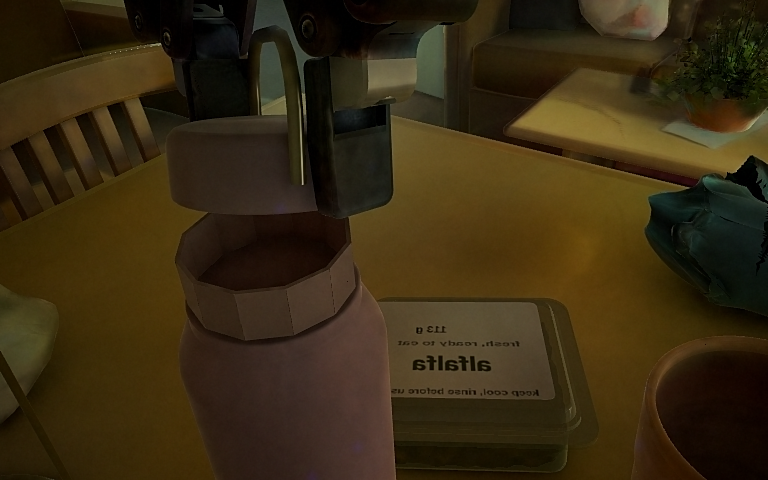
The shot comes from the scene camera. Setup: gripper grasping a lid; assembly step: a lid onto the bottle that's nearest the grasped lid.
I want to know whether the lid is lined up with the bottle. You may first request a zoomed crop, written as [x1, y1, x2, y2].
[90, 0, 520, 430]
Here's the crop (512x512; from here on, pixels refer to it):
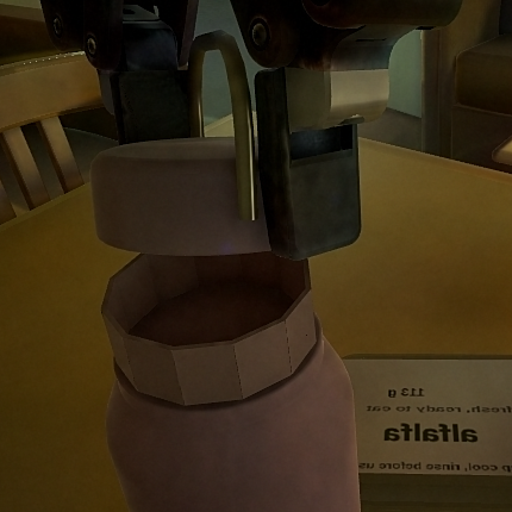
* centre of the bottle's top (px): [208, 283]
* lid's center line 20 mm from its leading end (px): [217, 145]
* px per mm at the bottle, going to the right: 4.0
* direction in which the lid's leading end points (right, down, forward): [0.01, 0.96, 0.29]
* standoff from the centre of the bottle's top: 13.7 mm
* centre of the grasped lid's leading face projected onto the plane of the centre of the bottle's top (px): [230, 273]
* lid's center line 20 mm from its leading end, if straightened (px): [210, 152]
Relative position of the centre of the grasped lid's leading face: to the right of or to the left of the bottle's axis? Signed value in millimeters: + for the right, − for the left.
6.0
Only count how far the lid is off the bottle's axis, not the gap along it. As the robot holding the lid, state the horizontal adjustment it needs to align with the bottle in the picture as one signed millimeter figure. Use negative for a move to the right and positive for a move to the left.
+6.0 mm
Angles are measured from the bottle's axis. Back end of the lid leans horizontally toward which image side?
Right
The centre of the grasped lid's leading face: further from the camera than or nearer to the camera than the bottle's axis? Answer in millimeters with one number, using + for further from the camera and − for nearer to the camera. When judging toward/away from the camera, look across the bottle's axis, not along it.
3.0
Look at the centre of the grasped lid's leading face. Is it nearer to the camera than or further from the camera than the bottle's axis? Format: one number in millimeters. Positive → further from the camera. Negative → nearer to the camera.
3.0
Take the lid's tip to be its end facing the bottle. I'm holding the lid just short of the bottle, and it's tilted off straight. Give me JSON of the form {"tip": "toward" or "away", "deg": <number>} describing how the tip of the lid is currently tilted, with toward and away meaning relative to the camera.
{"tip": "toward", "deg": 17.2}
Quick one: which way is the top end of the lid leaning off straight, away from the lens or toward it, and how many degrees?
Away from the lens, 17.2°
